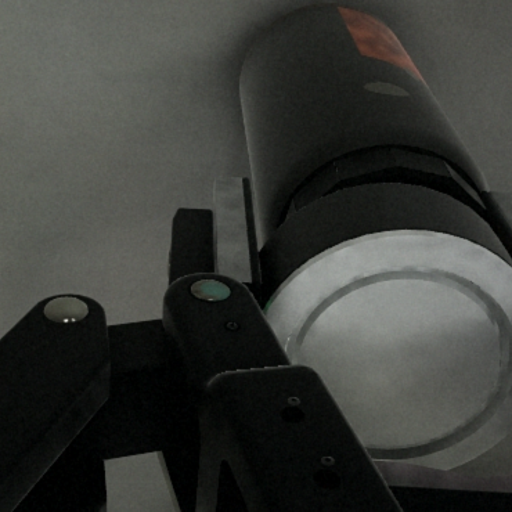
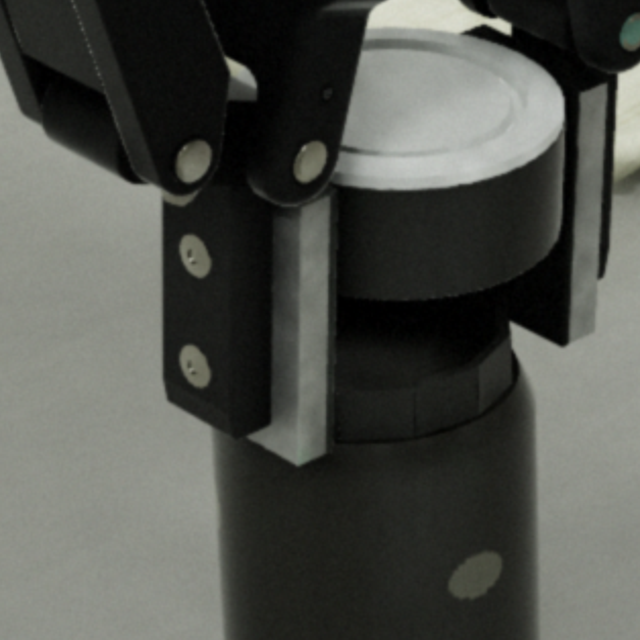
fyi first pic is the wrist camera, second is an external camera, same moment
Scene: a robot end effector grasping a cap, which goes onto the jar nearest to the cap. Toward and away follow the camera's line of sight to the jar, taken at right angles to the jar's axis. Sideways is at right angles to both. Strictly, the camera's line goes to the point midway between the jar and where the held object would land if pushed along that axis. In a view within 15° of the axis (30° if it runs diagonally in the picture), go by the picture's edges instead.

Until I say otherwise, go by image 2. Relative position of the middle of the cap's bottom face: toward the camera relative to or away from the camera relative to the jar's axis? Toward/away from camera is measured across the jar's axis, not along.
Away
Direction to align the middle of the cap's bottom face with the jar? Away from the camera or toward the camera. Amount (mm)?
2.8 mm toward
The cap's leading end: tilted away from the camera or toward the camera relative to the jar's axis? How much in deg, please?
2 degrees away
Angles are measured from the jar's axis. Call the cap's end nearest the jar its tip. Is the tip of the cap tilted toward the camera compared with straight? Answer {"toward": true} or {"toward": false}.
{"toward": false}
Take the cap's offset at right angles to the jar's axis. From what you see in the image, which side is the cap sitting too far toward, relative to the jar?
The right
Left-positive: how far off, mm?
-3.5 mm
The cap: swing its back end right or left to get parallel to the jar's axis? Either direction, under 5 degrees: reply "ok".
ok
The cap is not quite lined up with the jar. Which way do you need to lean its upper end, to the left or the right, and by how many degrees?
To the left, 3°
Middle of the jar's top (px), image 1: (388, 261)
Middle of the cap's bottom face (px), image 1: (376, 302)
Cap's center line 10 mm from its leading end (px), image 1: (388, 339)
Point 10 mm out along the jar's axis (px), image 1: (401, 295)
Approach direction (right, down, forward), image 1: [0.01, -0.46, 0.89]
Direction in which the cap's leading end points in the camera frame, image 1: [0.03, -0.41, 0.91]
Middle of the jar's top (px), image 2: (368, 324)
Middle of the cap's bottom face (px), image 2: (393, 220)
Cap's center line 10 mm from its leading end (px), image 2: (394, 147)
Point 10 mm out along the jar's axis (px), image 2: (366, 251)
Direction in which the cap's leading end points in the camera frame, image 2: [0.01, 0.87, 0.49]
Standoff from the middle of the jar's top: 12.8 mm
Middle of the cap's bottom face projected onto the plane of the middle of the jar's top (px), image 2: (396, 312)
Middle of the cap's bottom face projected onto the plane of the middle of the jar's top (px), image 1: (362, 258)
